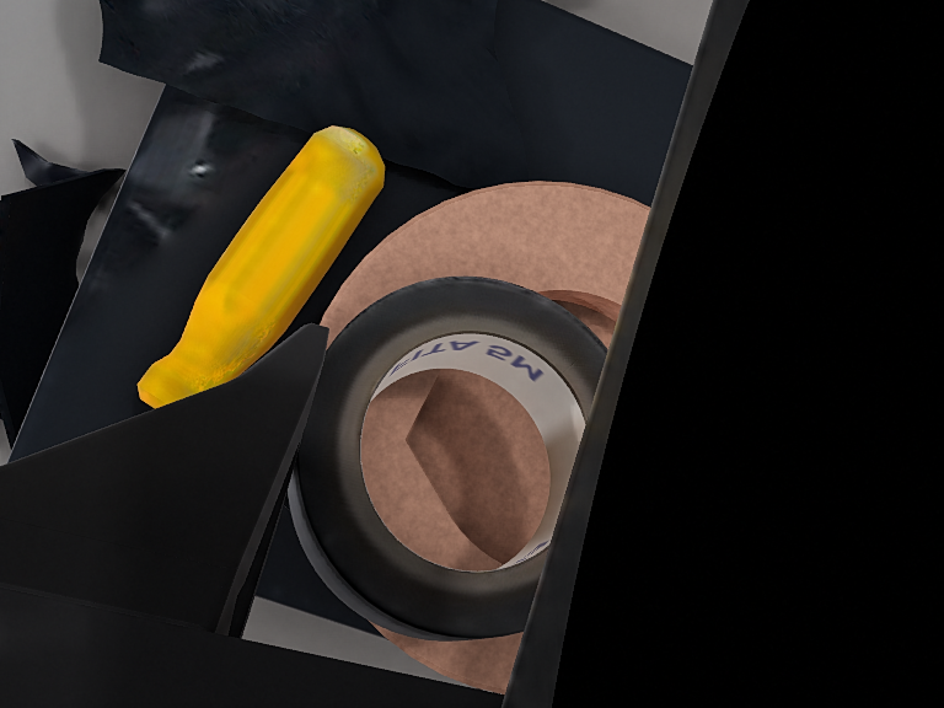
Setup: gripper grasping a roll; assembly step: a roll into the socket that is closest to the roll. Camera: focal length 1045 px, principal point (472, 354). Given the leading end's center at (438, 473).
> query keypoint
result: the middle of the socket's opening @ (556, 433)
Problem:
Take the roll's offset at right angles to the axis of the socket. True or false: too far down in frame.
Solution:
True

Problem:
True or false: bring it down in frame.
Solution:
False

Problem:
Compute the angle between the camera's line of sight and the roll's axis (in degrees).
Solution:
14.1°

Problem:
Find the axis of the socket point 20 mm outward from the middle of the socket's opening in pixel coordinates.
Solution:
(590, 429)

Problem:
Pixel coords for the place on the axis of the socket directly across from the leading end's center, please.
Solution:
(592, 429)

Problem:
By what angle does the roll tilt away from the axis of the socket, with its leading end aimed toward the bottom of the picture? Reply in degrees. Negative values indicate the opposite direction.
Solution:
9.4

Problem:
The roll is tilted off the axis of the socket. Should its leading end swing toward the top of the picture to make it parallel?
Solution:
yes

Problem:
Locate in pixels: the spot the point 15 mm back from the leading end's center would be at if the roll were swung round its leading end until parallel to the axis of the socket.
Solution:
(455, 474)

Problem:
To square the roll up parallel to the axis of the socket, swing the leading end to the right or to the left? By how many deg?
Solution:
right, 2.0°

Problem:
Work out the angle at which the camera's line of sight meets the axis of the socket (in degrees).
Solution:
15.5°

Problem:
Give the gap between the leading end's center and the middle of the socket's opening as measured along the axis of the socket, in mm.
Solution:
20.7 mm

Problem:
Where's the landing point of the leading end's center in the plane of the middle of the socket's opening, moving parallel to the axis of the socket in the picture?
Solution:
(419, 472)

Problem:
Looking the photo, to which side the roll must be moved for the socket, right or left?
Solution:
Right
